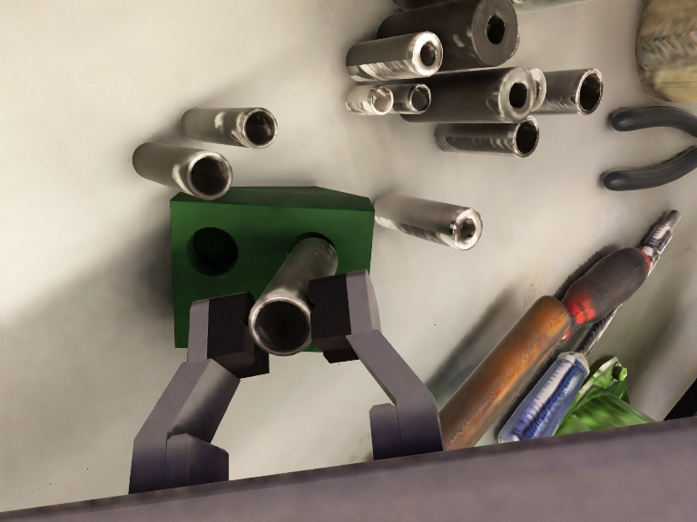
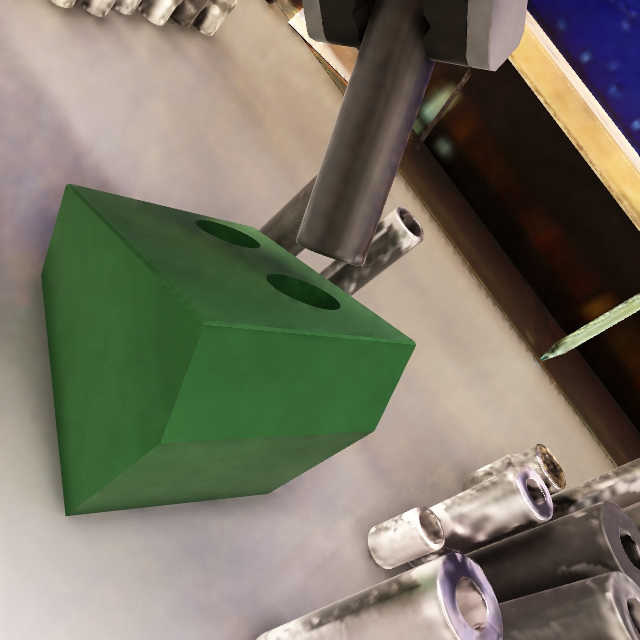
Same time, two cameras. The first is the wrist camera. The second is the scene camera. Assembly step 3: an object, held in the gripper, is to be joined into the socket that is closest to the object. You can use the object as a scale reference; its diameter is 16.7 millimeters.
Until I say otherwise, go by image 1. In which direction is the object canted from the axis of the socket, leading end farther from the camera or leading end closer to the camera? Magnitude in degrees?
farther, 3°

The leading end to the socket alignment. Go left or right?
left

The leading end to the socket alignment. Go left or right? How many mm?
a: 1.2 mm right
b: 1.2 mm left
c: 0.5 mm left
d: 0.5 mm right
b

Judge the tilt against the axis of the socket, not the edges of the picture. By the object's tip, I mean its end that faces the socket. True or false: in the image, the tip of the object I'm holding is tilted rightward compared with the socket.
True

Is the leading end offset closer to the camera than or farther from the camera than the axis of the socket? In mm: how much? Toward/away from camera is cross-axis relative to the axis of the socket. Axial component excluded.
closer, 1.9 mm
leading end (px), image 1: [314, 259]
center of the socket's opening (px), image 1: [311, 256]
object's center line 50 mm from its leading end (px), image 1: [290, 308]
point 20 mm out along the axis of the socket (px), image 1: [311, 274]
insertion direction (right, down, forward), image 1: [-0.06, -0.31, 0.95]
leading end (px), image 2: [328, 255]
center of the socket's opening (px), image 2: [303, 291]
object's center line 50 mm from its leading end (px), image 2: [403, 38]
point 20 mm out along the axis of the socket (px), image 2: [336, 212]
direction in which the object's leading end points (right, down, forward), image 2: [-0.32, 0.93, 0.16]
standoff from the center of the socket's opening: 10.2 mm
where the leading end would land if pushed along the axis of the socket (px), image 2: [312, 294]
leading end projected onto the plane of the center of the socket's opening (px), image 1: [314, 251]
